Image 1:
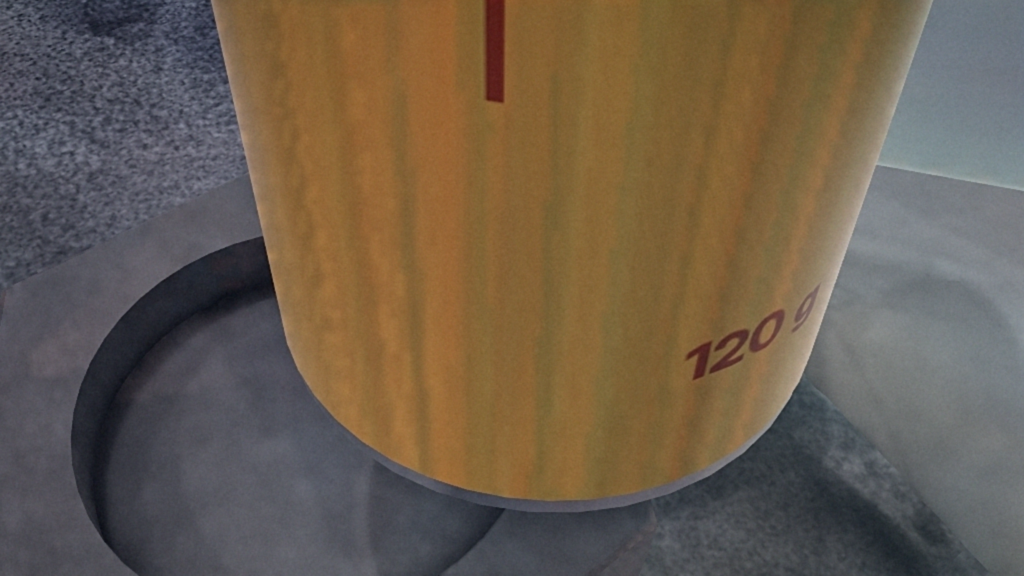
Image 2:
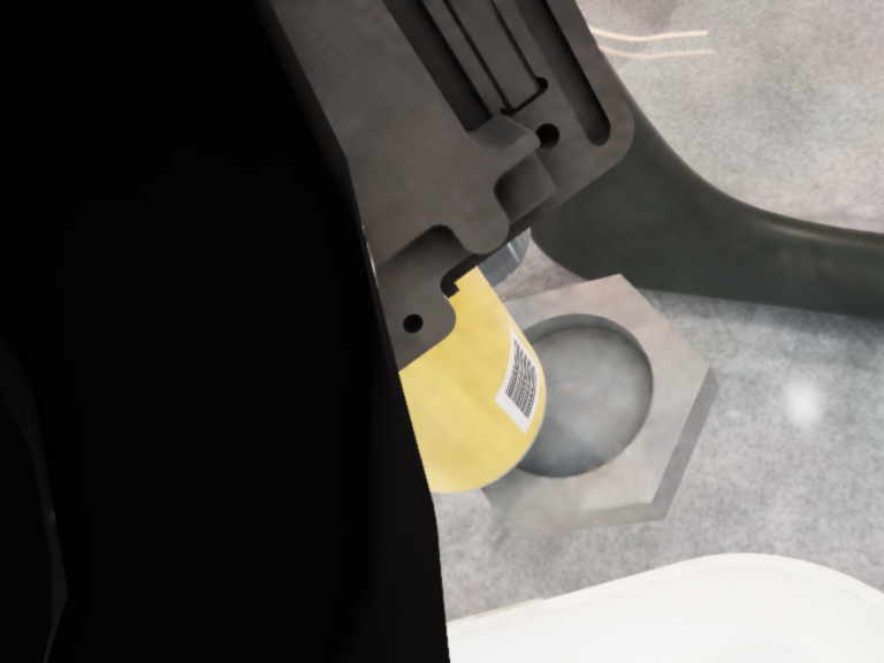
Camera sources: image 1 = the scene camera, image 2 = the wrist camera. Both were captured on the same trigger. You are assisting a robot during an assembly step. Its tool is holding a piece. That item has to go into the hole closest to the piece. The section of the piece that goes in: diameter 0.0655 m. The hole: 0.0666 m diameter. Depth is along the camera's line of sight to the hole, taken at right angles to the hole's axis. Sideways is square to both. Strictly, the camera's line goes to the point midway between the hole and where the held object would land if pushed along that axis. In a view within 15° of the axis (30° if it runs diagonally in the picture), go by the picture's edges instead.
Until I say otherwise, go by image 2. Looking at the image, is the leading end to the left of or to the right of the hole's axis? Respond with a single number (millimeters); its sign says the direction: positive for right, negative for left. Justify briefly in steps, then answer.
Leading end at (456, 402), hole at (563, 391)
Gap along the axis ≈ 28.6 mm
Pushed straight in, it lands at (488, 432)
Its miss has a component of 82.4 px left
Scale that way ≈ 2.64 px/mm
Offset = 82.4 / 2.64 = 31.2 mm
=> -31.2
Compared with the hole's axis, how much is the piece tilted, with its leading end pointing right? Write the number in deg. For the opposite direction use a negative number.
-1
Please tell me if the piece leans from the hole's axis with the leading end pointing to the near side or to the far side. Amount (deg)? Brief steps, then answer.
If it were straight, the piece would be seen about 35° from end-on
It's seen about 29° from end-on
Its tail end leans 35 - 29 = 6° to the near side, so its leading end points to the far side
=> 6° to the far side
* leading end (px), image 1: (546, 287)
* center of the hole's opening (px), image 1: (309, 398)
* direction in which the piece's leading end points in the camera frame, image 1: [-0.01, 0.69, 0.72]
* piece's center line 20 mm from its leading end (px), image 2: (435, 382)
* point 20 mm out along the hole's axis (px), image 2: (545, 368)
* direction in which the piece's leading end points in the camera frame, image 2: [0.37, 0.42, 0.83]
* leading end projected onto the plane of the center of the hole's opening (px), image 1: (530, 408)
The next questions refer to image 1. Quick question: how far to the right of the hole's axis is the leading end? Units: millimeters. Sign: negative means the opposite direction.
32.4
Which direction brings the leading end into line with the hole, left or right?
left
